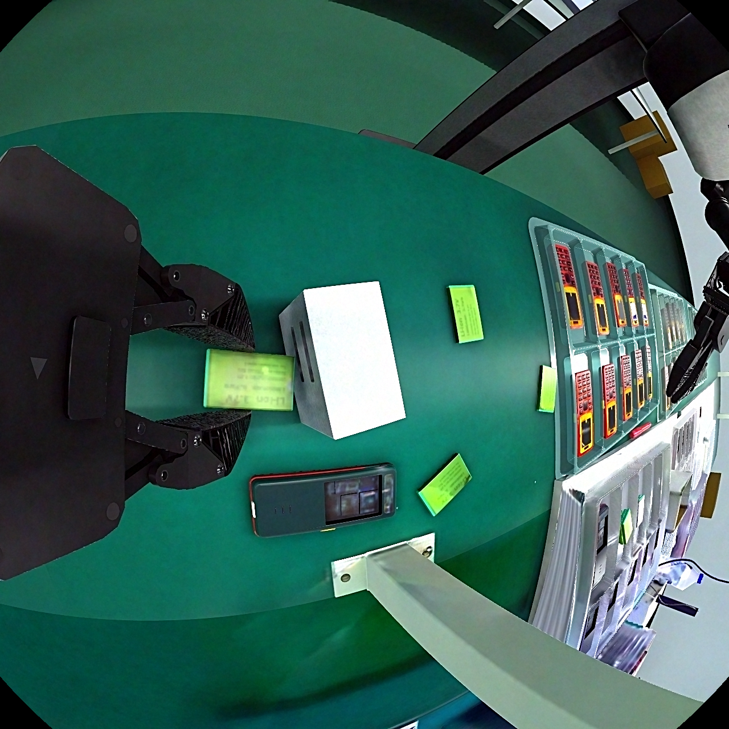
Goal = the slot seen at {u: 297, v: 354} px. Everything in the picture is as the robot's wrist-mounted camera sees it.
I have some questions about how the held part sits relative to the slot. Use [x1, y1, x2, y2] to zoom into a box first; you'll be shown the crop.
[180, 280, 390, 490]
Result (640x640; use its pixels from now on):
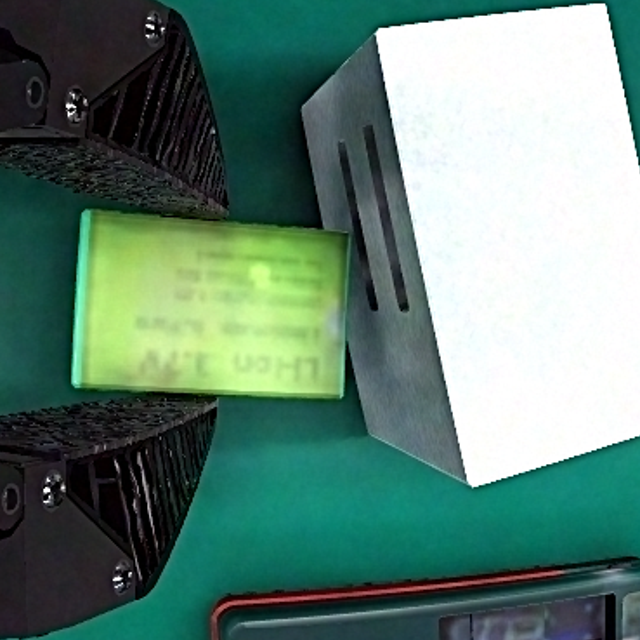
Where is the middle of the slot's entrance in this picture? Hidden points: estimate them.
x=356, y=225
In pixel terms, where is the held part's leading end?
x=345, y=315
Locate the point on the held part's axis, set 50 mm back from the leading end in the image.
x=105, y=300
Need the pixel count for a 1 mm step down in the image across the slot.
4.7
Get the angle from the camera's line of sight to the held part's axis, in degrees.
74°
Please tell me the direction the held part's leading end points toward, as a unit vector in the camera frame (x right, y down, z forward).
[0.88, 0.08, 0.48]
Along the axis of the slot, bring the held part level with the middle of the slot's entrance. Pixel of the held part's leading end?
x=375, y=308
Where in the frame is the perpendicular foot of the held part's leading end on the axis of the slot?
x=326, y=231
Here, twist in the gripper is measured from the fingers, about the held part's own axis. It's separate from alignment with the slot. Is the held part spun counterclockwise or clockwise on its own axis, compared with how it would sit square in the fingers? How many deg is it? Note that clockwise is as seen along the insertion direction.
Counterclockwise, 1°
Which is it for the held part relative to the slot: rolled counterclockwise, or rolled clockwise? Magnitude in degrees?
Counterclockwise, 1°
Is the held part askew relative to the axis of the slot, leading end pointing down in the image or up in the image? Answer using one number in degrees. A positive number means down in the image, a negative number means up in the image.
16
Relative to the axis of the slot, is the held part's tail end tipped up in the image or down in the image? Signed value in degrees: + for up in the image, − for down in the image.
16
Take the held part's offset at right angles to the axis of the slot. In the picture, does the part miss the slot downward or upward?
It misses downward in the picture.
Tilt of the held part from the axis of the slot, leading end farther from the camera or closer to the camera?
Farther
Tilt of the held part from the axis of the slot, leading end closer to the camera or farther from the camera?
Farther
